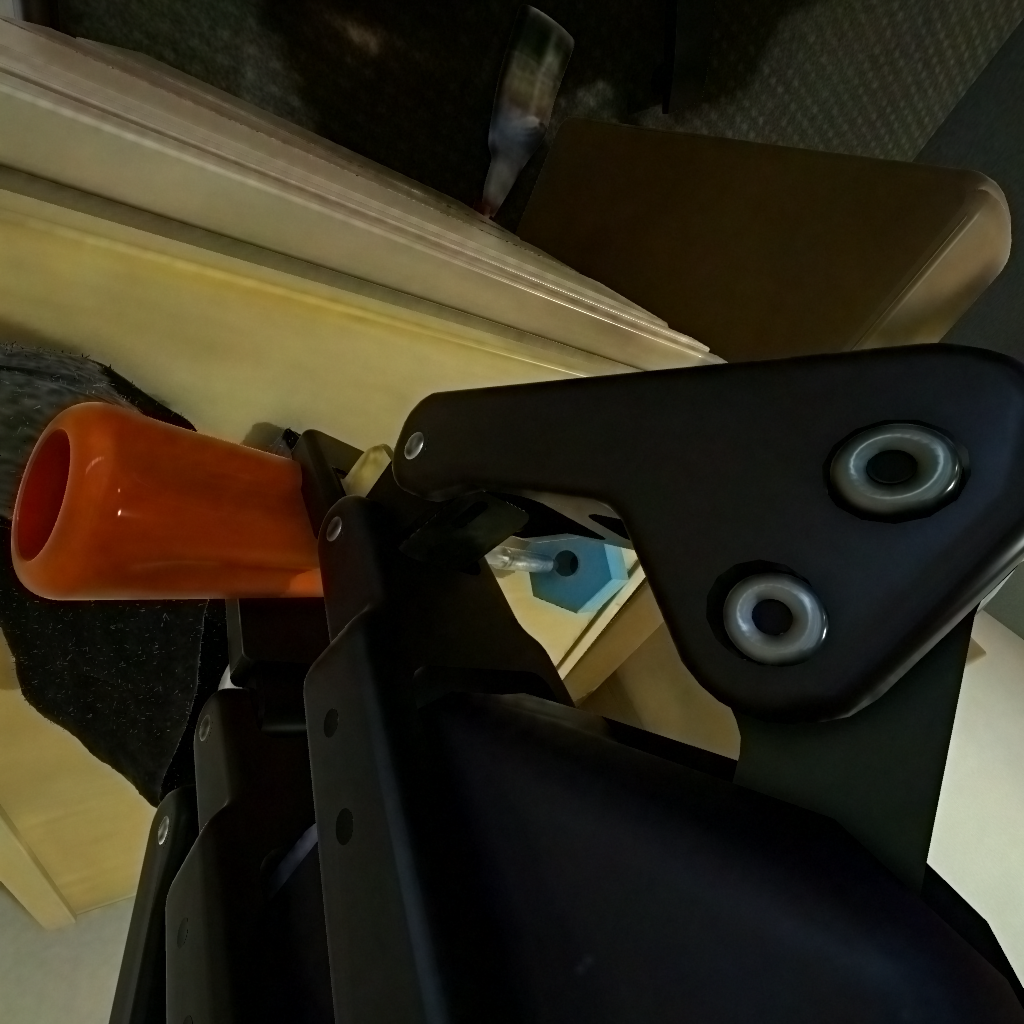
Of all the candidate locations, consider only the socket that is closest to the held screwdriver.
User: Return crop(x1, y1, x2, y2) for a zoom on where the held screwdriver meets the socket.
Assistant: crop(500, 520, 600, 620)
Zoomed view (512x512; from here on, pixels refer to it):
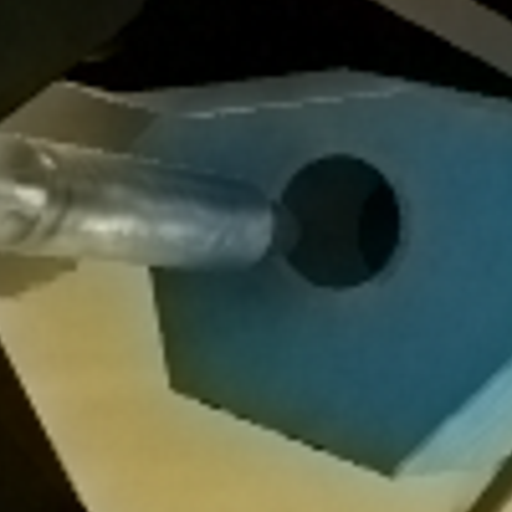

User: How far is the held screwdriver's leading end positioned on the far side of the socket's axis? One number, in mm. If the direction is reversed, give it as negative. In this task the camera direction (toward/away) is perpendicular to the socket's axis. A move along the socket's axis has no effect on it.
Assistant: 4.1

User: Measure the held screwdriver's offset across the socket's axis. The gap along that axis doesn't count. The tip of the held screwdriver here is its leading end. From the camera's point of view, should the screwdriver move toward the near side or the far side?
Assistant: Toward the near side.

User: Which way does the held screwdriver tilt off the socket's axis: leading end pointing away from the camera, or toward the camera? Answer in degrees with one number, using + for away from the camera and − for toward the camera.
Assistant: 1

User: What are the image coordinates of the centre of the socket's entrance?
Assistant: [337, 221]

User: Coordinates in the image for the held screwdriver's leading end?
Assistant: [293, 232]

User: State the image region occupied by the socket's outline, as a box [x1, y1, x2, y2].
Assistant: [276, 154, 400, 289]

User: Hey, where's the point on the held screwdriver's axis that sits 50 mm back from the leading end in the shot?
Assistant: [55, 199]

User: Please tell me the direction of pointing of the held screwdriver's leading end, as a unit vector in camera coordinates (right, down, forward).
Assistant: [0.49, 0.16, 0.86]

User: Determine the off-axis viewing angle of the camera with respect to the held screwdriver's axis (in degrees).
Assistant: 24 deg

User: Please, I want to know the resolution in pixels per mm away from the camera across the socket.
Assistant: 9.0

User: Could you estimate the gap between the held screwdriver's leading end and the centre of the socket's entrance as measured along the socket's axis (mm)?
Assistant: 1.4 mm

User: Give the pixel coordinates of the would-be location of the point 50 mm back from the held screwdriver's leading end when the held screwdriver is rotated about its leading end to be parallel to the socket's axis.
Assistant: [49, 202]

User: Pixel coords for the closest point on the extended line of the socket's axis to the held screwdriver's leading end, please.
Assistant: [332, 220]

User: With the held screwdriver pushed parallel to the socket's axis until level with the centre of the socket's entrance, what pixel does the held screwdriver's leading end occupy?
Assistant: [298, 233]
